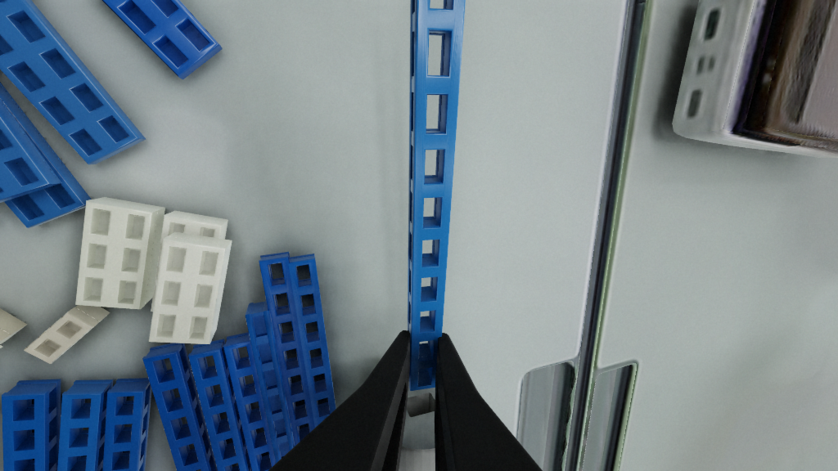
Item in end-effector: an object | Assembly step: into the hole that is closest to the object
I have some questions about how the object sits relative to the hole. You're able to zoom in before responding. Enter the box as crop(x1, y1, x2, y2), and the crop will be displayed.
crop(350, 260, 540, 450)
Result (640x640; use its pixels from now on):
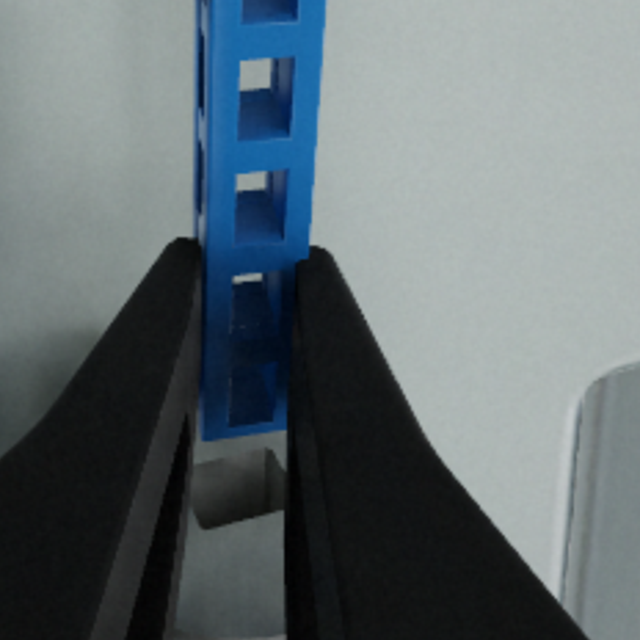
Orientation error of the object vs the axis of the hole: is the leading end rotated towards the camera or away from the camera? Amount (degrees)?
Away, 12.8 degrees
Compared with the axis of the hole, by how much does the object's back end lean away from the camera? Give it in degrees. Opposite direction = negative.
-12.8
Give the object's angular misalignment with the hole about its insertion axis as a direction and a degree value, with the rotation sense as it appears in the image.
clockwise 9.2 deg
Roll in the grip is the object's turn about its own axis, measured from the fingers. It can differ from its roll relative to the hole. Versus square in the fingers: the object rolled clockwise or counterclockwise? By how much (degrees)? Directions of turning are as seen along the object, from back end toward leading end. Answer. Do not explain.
Counterclockwise, 14.1 degrees
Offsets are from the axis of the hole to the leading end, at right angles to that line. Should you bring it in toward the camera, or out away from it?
Out away from it
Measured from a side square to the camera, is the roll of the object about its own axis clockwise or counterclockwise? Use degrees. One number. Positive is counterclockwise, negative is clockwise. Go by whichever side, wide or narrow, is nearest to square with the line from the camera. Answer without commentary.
13.0
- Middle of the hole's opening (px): (237, 486)
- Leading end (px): (242, 405)
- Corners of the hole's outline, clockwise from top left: (174, 469), (270, 446), (303, 504), (201, 531)
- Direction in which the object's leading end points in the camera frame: [-0.02, 0.90, 0.44]
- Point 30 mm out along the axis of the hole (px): (244, 235)
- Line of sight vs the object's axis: 40.0 degrees
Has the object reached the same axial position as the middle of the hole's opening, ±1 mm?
No
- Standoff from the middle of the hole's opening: 12 mm
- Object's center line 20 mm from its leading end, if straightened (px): (247, 228)
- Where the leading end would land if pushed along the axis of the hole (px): (240, 507)
